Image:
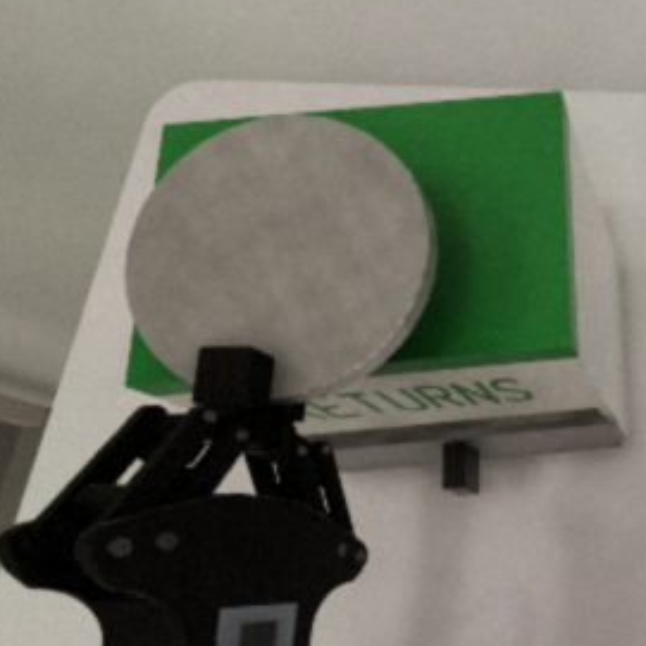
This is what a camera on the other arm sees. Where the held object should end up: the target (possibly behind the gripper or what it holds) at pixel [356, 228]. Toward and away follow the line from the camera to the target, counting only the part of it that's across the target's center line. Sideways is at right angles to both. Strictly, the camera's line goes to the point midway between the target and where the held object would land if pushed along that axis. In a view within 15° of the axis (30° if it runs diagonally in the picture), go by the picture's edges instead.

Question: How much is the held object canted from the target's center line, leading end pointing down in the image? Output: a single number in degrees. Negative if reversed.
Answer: -4
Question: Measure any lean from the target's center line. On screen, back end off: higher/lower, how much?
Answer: Lower, 4°
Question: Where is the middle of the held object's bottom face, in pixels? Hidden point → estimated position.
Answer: (291, 261)
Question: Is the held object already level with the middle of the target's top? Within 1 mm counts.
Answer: no
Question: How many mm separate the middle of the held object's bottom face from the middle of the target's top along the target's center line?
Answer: 24.4 mm
